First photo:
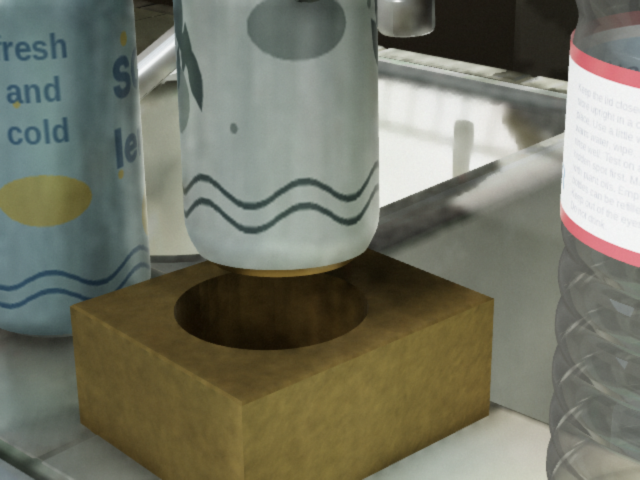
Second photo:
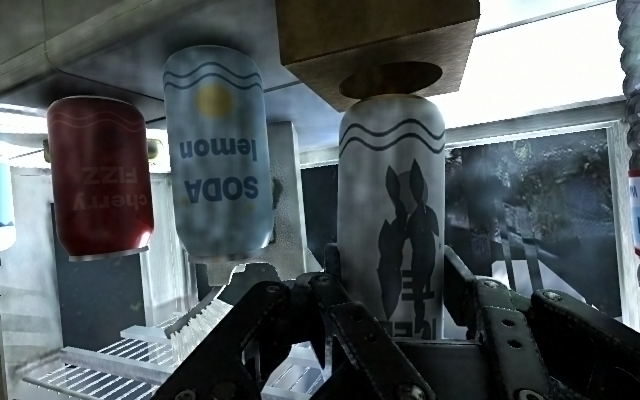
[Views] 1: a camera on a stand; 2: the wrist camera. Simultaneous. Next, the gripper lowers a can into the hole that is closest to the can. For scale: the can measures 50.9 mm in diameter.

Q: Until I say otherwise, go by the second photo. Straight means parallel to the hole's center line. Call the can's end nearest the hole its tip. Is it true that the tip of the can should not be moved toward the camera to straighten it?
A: No

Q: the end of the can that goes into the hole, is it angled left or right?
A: right

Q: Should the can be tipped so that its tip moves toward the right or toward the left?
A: Its tip should move toward the left.

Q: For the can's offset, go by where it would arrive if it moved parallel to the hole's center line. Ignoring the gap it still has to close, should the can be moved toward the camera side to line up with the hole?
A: No
